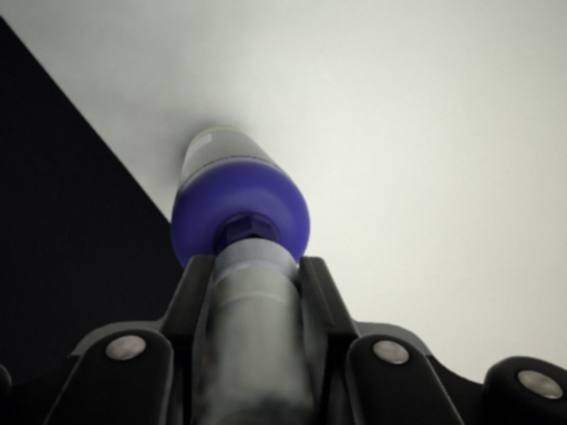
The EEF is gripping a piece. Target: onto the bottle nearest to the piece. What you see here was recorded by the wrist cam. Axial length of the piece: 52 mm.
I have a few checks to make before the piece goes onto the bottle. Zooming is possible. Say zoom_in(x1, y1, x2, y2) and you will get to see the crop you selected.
zoom_in(100, 165, 360, 425)
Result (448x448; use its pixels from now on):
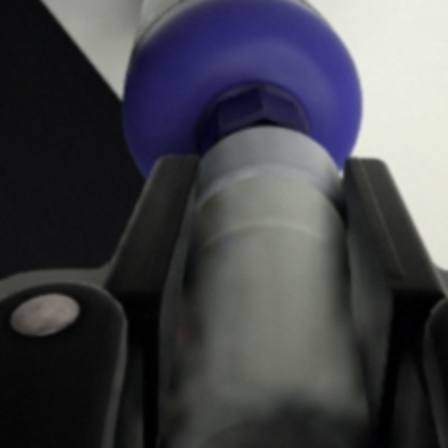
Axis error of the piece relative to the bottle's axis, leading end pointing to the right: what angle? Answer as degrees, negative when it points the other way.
+7
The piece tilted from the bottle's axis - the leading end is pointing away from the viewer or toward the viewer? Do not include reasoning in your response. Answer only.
away
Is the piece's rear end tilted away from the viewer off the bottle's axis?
no
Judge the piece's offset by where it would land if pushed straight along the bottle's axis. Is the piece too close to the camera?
No.
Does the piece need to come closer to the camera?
Yes.
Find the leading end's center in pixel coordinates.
(267, 195)
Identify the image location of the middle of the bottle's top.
(261, 163)
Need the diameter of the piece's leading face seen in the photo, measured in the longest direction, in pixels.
152 px
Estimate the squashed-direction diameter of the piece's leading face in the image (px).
135 px
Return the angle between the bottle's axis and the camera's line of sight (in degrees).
28°
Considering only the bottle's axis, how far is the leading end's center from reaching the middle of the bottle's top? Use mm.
4 mm
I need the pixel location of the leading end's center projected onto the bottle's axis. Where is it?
(264, 175)
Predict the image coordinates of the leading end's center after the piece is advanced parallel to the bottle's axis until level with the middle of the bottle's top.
(263, 182)
